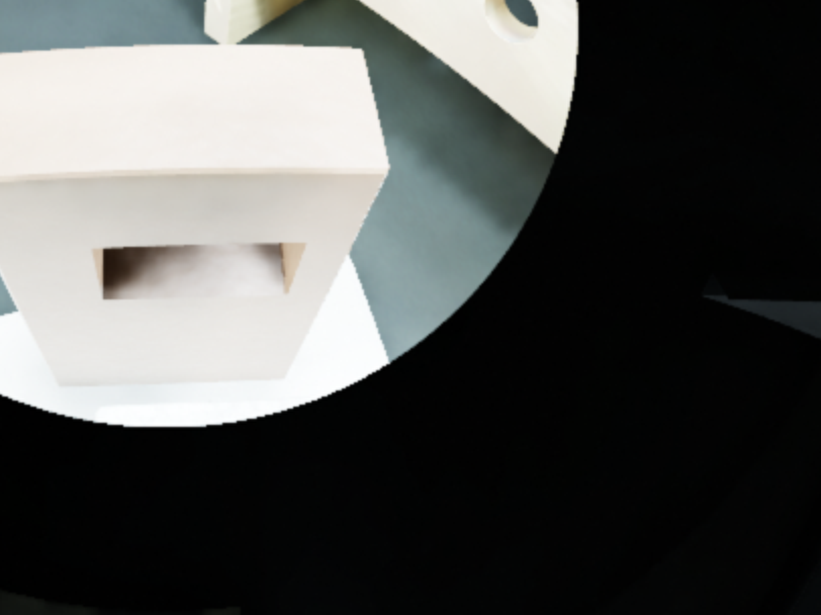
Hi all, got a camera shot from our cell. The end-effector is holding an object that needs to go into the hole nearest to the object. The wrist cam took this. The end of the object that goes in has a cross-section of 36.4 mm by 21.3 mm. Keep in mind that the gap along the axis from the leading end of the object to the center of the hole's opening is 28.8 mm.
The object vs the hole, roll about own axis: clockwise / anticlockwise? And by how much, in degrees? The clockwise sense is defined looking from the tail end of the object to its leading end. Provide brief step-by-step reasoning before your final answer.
Across its leading end, its midline runs from [102, 421] to [312, 411]
Matched to the hole, that would run from [102, 420] to [311, 411]
So it's rolled about 2° anticlockwise
=> 2° anticlockwise
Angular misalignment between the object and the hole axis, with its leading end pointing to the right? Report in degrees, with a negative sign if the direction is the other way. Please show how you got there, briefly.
Leading end at [208, 416]
10 mm back along its center line: [211, 474]
If it were straight, that would be at [211, 474]
The difference has a component of 0.1 px to the right
At about 5.98 px/mm, that's 0.1 / 5.98 = 0.0 mm
Its tail end leans asin(0.0 / 10) = 0° that way
=> 0
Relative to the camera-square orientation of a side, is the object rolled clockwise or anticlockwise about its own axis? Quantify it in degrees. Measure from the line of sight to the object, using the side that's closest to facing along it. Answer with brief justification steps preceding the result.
Across its leading end, its midline runs from [102, 421] to [312, 411]
Square to the camera, that would run from [103, 422] to [312, 410]
So it's rolled about 2° clockwise
=> 2° clockwise
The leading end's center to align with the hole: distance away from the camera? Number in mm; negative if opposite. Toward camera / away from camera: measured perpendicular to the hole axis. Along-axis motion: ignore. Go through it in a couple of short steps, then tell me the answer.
Leading end at [208, 416], hole at [197, 273]
Gap along the axis ≈ 28.8 mm
Pushed straight in, it lands at [199, 264]
Its miss has a component of 8.0 px nearer to the camera
Scale that way ≈ 2.35 px/mm
Offset = 8.0 / 2.35 = 3.4 mm
=> 3.4
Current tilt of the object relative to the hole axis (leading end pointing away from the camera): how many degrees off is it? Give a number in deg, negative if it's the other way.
-1
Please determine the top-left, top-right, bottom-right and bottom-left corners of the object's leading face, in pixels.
[94, 405], [323, 394], [303, 424], [109, 434]
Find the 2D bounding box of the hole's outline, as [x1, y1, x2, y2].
[91, 242, 307, 300]
